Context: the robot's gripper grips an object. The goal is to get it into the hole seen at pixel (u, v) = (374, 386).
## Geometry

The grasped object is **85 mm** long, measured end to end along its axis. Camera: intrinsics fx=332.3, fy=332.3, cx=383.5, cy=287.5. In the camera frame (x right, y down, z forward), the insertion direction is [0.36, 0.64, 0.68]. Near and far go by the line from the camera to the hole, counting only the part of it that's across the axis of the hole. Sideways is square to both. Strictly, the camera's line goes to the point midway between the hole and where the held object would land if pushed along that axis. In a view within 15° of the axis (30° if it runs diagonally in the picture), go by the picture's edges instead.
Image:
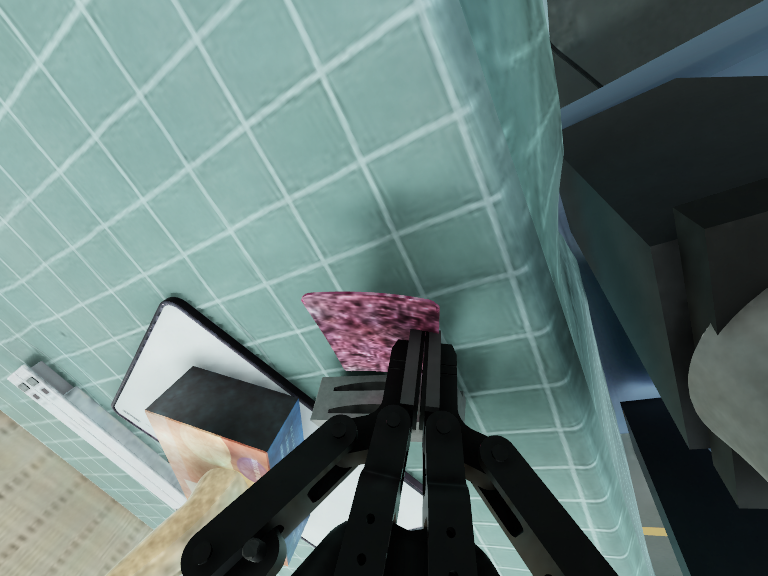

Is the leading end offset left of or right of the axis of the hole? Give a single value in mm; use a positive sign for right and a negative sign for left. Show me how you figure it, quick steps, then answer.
Leading end at (390, 373), hole at (374, 386)
Gap along the axis ≈ 6.6 mm
Pushed straight in, it lands at (394, 378)
Its miss has a component of 20.4 px right
Scale that way ≈ 1.67 px/mm
Offset = 20.4 / 1.67 = 12.2 mm
Final answer: 12.2

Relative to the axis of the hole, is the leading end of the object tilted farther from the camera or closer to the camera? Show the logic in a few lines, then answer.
Leading end at (390, 373)
50 mm back along its center line: (379, 336)
If it were straight, that would be at (355, 325)
The difference has a component of 20.5 px closer to the camera
At about 1.54 px/mm, that's 20.5 / 1.54 = 13.3 mm
Its rear end leans asin(13.3 / 50) = 15° that way, so its leading end points farther from the camera
Final answer: Farther

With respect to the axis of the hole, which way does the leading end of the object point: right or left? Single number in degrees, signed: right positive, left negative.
-6

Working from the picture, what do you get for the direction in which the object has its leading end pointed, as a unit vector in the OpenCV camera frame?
[0.12, 0.56, 0.82]
